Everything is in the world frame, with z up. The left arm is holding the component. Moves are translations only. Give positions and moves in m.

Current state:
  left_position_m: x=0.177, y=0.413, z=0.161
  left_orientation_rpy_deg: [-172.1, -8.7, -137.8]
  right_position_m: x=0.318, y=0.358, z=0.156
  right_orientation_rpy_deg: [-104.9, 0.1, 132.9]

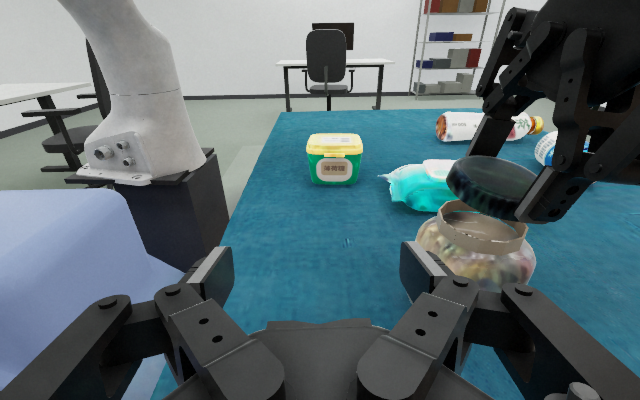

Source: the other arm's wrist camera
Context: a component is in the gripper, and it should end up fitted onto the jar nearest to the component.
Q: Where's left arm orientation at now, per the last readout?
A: [-172.1, -8.7, -137.8]
